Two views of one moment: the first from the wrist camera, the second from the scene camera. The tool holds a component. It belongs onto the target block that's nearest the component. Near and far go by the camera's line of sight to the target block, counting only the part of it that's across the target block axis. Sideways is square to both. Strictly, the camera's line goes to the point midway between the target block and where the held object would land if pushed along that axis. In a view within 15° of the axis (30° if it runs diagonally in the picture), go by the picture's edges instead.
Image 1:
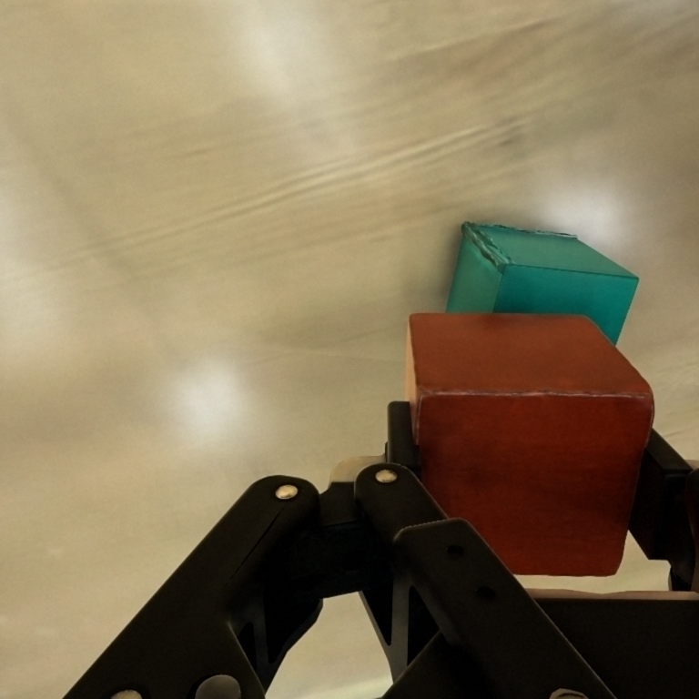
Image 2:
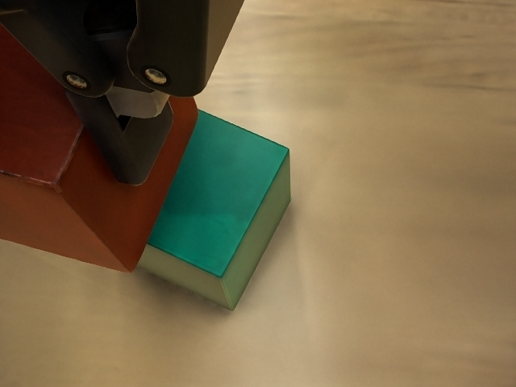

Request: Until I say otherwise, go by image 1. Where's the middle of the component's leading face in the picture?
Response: (488, 390)
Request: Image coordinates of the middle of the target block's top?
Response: (552, 337)
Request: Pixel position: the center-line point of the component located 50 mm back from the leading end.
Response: (525, 491)
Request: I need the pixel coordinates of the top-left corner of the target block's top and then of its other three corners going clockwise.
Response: (501, 261), (642, 277), (597, 402), (468, 393)
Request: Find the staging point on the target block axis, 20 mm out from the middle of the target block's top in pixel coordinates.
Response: (581, 365)
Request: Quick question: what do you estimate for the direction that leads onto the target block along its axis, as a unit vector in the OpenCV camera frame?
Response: [-0.11, -0.43, 0.90]
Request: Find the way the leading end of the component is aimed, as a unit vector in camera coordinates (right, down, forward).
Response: [0.04, -0.39, 0.92]
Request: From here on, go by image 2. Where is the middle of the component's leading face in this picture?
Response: (87, 172)
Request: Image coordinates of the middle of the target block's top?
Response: (187, 179)
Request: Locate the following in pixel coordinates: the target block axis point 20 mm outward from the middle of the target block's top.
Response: (178, 151)
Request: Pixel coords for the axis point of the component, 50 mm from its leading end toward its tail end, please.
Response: (5, 68)
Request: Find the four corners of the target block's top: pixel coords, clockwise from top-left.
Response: (156, 88), (291, 147), (221, 280), (80, 212)
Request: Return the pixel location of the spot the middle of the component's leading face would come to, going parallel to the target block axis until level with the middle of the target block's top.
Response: (97, 188)
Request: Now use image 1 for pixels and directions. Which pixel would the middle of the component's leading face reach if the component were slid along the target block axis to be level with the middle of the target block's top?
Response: (475, 370)
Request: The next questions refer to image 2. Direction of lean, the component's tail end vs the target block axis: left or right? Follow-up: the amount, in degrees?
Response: left, 5°
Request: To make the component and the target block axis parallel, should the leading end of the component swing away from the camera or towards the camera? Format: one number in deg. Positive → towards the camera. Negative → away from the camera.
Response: -8
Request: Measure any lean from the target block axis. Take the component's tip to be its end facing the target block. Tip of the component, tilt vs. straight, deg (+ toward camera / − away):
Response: 8°
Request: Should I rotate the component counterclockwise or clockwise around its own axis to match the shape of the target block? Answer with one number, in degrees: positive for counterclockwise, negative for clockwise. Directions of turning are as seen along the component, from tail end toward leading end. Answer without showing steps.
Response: -8
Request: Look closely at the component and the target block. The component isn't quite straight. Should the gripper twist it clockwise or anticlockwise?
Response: clockwise
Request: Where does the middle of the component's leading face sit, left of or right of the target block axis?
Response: left
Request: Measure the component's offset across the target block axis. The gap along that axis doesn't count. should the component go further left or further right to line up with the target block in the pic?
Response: further right
